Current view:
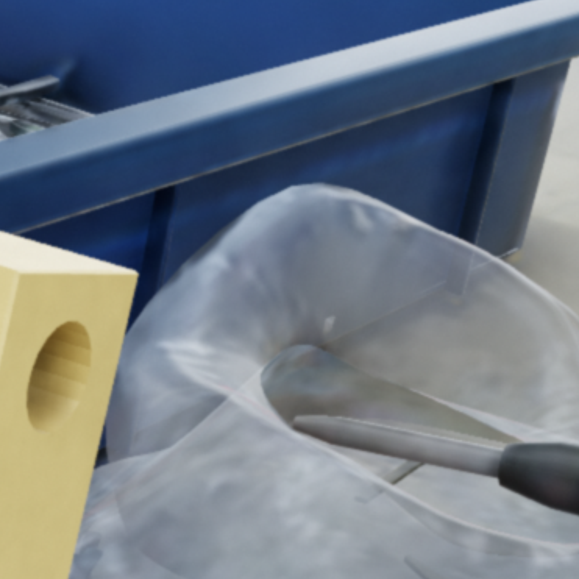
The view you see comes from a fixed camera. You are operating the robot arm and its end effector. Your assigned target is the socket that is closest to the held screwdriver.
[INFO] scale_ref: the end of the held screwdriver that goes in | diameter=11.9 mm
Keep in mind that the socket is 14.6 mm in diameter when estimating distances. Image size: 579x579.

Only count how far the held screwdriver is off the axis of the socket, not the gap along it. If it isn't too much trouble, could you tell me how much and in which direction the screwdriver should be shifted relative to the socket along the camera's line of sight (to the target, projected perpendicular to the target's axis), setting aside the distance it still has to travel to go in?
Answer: 2 mm toward the camera
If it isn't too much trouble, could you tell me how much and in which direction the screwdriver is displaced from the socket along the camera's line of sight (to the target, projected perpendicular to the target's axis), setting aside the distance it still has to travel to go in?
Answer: 2 mm away from the camera
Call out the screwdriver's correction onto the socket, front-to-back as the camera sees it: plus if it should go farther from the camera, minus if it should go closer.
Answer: -2 mm
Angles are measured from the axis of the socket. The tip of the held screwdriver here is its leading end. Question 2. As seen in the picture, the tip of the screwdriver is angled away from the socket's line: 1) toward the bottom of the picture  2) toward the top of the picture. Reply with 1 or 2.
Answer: 1
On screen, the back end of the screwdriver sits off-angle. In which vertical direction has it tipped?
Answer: Up
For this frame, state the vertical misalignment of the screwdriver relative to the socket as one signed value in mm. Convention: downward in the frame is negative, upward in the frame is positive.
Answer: +4 mm
